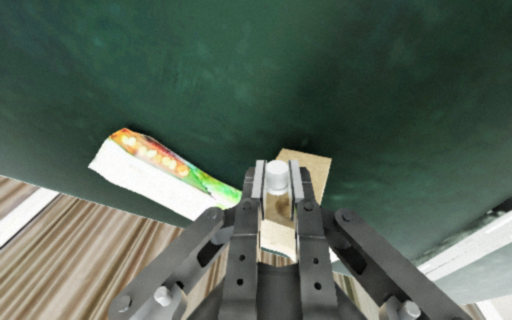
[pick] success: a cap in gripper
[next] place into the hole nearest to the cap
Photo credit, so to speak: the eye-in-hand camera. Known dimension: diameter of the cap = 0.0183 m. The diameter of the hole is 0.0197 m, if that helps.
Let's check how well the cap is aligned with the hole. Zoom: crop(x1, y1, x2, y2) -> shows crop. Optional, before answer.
crop(230, 140, 330, 240)
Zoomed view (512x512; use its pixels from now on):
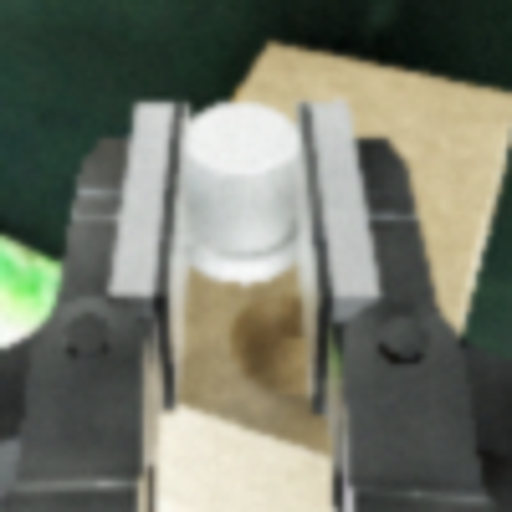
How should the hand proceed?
Move the cap 8 mm to the right and 3 mm further from the camera. Then guide it straight in.
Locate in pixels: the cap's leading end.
(239, 236)
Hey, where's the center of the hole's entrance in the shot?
(291, 341)
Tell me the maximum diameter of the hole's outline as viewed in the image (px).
126
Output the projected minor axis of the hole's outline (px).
99
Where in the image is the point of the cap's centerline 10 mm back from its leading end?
(240, 185)
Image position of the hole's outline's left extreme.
(229, 337)
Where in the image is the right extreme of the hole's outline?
(354, 346)
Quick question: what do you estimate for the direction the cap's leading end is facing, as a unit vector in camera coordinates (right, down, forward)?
[0.05, 0.79, 0.62]
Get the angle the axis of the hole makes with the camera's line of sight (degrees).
38
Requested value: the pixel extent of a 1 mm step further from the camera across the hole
5.0
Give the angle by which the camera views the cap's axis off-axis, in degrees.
45
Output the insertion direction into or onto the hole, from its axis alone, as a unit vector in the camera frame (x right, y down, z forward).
[0.05, 0.78, 0.63]
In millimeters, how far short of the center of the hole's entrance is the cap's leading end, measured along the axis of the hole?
27 mm
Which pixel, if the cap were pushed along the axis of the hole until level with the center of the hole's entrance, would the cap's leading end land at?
(237, 352)
